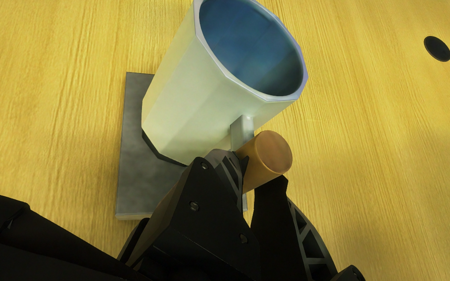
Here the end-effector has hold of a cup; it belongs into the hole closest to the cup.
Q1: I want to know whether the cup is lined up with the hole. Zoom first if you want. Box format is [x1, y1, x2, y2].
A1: [70, 41, 310, 281]
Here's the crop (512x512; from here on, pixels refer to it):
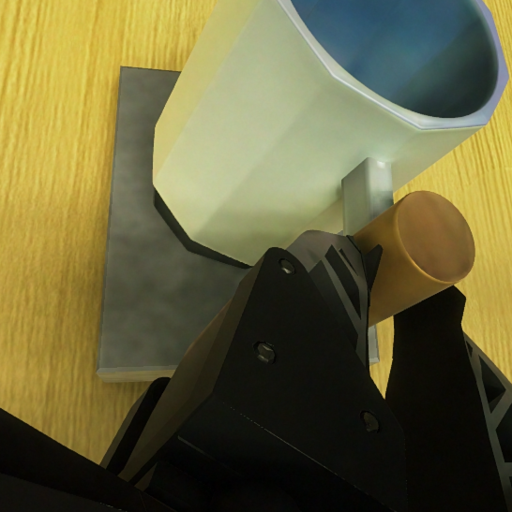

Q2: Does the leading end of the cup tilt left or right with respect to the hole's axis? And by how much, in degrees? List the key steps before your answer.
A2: Leading end at (248, 174)
50 mm back along its center line: (306, 107)
If it were straight, that would be at (267, 109)
The difference has a component of 37.4 px right
At about 2.96 px/mm, that's 37.4 / 2.96 = 12.6 mm
Its upper end leans asin(12.6 / 50) = 15° that way, so its leading end points left
Answer: Left, 15°

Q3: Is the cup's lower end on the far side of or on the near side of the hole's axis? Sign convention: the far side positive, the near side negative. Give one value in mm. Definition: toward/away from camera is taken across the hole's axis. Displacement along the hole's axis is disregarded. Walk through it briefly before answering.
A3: Leading end at (248, 174), hole at (244, 182)
Gap along the axis ≈ 37.0 mm
Pushed straight in, it lands at (238, 208)
Its miss has a component of 26.2 px to the near side
Scale that way ≈ 1.91 px/mm
Offset = 26.2 / 1.91 = 13.7 mm
Answer: -13.7

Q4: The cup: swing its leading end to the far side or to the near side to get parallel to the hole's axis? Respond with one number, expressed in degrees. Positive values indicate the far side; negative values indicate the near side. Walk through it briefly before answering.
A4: Leading end at (248, 174)
50 mm back along its center line: (306, 107)
If it were straight, that would be at (267, 109)
The difference has a component of 16.6 px to the far side
At about 2.46 px/mm, that's 16.6 / 2.46 = 6.7 mm
Its upper end leans asin(6.7 / 50) = 8° that way, so its leading end points to the near side
Answer: 8
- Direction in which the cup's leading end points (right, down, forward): [-0.51, 0.41, 0.76]
